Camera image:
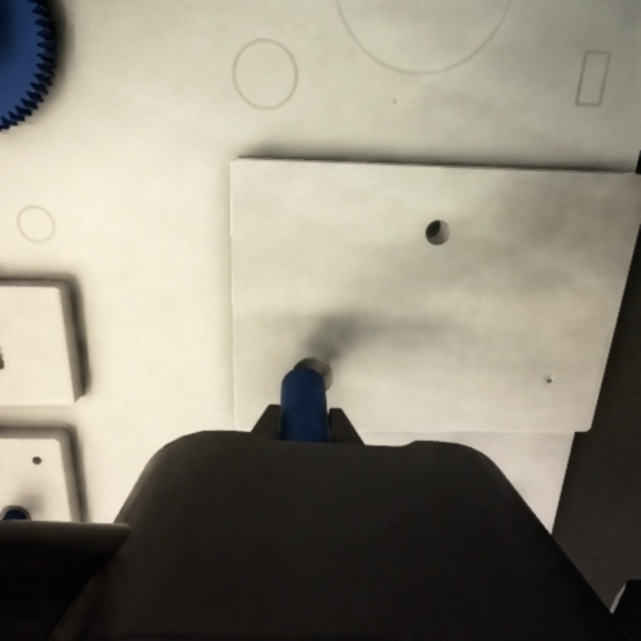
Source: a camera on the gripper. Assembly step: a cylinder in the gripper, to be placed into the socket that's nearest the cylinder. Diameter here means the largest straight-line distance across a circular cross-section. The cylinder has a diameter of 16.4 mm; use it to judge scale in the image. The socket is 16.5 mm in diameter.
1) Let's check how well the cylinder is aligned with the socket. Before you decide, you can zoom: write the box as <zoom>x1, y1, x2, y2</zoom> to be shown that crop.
<zoom>220, 350, 370, 500</zoom>
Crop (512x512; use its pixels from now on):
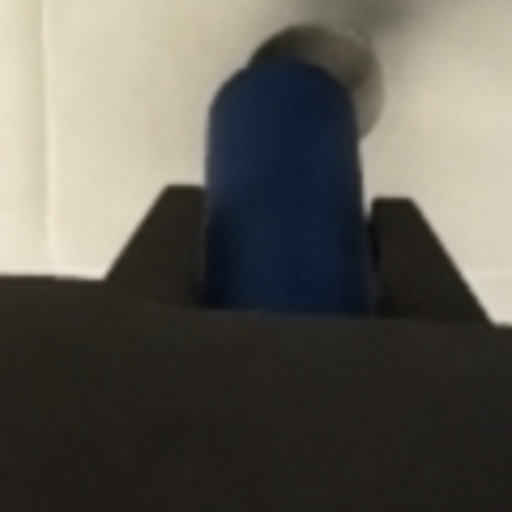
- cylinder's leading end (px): (282, 121)
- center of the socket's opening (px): (314, 91)
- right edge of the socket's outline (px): (387, 87)
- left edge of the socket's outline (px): (241, 95)
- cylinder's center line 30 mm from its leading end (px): (286, 296)
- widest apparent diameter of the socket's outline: 145 px
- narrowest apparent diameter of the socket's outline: 131 px
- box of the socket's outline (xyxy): [241, 24, 386, 156]
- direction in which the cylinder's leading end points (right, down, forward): [-0.04, -0.43, 0.90]
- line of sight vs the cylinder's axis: 32.6°
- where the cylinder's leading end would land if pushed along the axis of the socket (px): (280, 78)
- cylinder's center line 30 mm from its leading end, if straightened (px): (286, 267)
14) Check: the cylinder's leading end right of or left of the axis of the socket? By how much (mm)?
left, 3.8 mm
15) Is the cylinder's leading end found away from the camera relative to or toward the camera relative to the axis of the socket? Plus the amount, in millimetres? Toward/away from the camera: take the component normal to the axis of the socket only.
toward, 2.0 mm
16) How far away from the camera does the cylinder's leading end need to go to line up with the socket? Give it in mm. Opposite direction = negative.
+2.0
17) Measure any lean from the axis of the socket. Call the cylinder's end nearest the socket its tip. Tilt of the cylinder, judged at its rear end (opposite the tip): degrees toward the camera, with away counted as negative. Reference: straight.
-6.1°
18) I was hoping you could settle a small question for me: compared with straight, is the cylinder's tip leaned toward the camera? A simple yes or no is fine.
Yes
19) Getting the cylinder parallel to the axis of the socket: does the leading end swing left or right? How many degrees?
left, 0.4°
